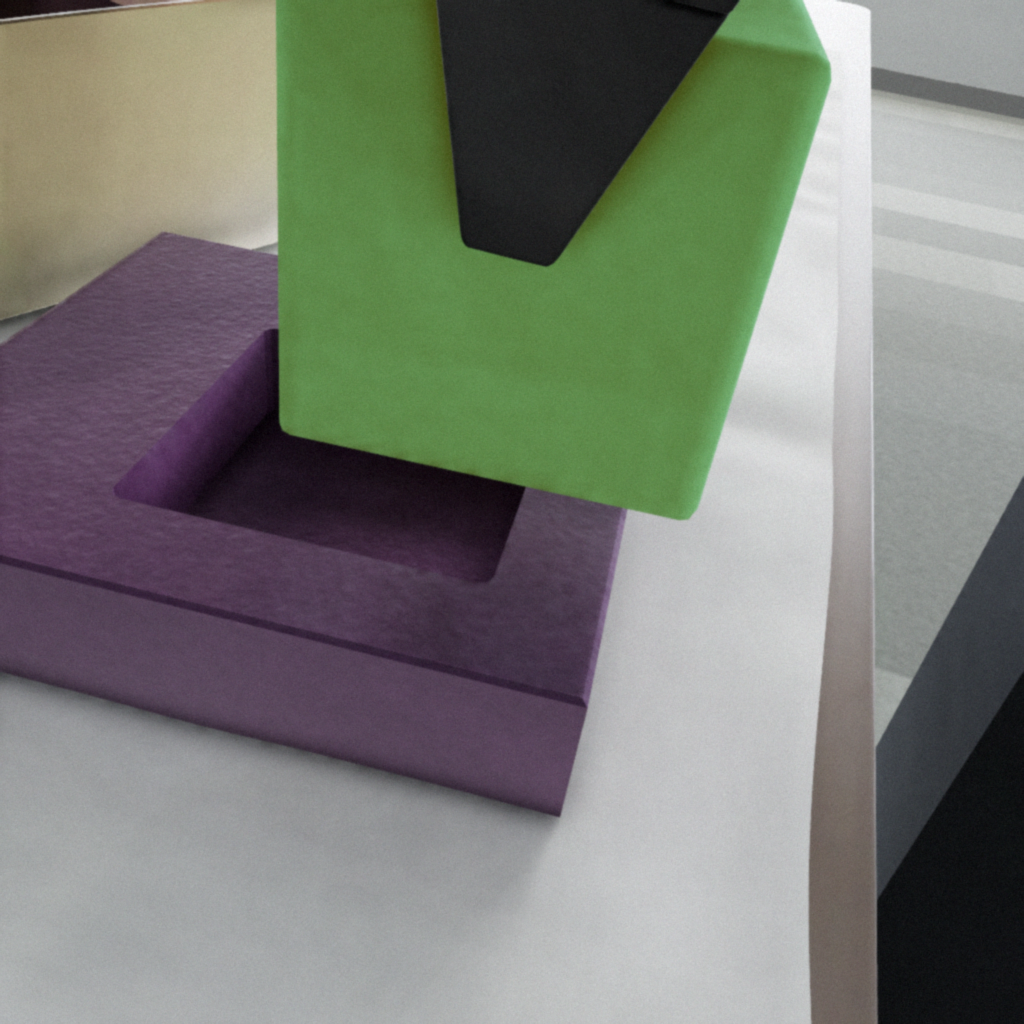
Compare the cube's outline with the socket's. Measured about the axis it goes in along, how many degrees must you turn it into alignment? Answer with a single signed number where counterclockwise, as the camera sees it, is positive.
-2 degrees
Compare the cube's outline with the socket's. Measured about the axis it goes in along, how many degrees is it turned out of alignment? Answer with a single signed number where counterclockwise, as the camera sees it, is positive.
+2 degrees
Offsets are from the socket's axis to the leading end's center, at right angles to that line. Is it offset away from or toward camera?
Toward
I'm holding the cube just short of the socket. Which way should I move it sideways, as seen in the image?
Left.
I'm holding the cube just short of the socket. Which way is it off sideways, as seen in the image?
Right.
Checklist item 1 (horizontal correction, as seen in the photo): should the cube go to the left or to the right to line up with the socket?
Left
